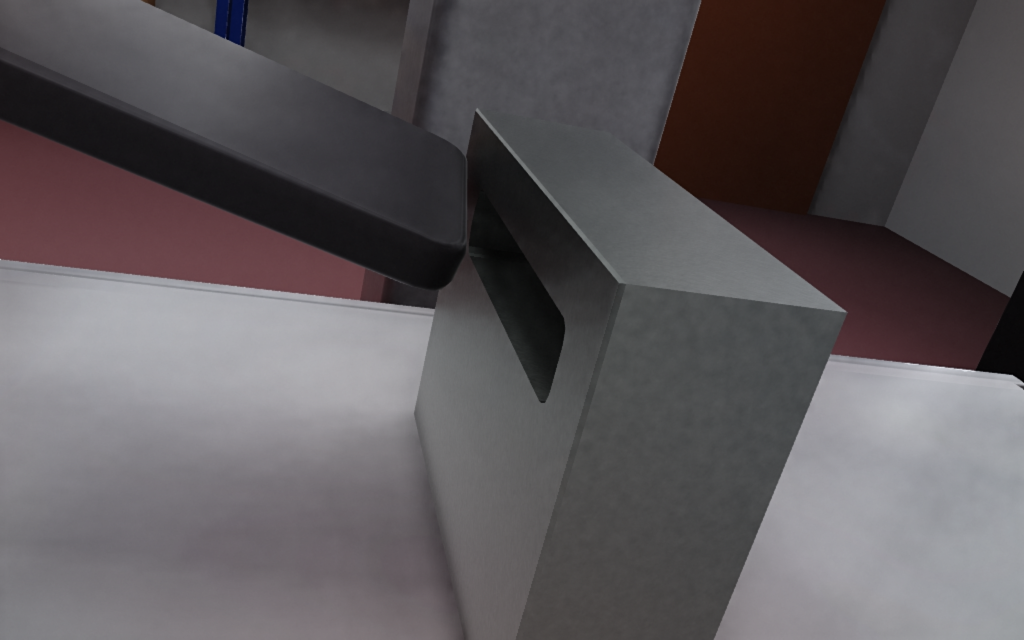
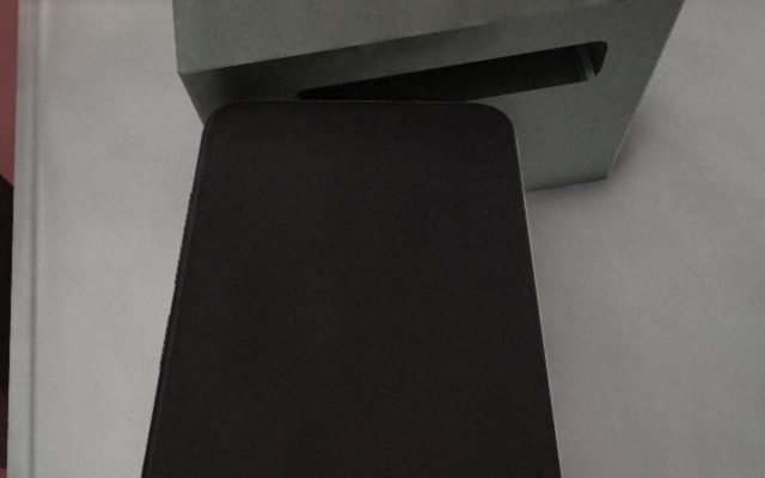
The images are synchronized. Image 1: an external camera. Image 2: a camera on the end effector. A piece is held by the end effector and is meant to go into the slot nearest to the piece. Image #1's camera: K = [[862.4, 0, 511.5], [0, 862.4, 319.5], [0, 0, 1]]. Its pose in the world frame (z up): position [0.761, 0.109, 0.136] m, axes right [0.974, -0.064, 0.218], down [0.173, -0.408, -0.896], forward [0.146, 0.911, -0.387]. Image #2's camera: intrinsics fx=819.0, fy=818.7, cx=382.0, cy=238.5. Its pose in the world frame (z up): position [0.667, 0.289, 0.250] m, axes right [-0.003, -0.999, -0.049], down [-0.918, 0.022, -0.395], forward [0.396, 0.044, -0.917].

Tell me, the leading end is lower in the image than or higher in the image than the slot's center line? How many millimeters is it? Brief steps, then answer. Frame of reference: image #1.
Leading end at (461, 215), slot at (506, 278)
Gap along the axis ≈ 6.8 mm
Pushed straight in, it lands at (489, 219)
Its miss has a component of 56.2 px up in the image
Scale that way ≈ 4.46 px/mm
Offset = 56.2 / 4.46 = 12.6 mm
So: higher, 12.6 mm

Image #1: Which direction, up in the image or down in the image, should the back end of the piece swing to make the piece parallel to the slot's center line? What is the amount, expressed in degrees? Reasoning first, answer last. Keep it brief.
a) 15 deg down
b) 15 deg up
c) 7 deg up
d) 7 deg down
Leading end at (461, 215)
50 mm back along its center line: (253, 125)
If it were straight, that would be at (238, 183)
The difference has a component of 60.0 px up in the image
At about 4.63 px/mm, that's 60.0 / 4.63 = 13.0 mm
Its back end leans asin(13.0 / 50) = 15° that way, so its leading end points down in the image
So: a

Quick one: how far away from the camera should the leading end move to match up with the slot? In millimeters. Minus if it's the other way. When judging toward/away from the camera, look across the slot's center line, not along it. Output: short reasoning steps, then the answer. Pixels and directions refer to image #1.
Image #1: leading end at (461, 215), slot at (506, 278)
Image #2: leading end at (359, 112), slot at (449, 85)
Let g be the gap along the axis, d the offset away from image #1's camera, and s the offset downward in image #1
s ≈ -12.6 mm
In image #1 it looks 12.2 mm out along the axis: 0.96 g + 0.28 d + 0.01 s = 12.2
In image #2 it looks -22.8 mm across the axis (right is positive): -0.98 d + 0.18 s = -22.8
Solving: g = 6.7 mm, d = 21.0 mm
So: -21.0

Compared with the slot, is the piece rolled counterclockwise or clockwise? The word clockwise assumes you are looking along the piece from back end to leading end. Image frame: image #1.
clockwise

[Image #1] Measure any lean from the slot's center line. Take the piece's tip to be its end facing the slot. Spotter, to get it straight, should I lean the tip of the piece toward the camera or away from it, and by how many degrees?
Away from the camera, 3°
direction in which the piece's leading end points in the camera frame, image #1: [0.90, 0.37, 0.24]
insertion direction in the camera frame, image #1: [0.95, 0.11, 0.29]
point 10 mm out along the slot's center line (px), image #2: (456, 118)
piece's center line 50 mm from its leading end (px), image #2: (357, 282)
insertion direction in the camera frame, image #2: [-0.16, -0.90, 0.40]
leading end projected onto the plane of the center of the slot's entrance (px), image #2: (355, 89)

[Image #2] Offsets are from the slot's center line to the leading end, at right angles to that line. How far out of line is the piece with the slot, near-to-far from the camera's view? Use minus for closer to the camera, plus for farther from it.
-7.2 mm
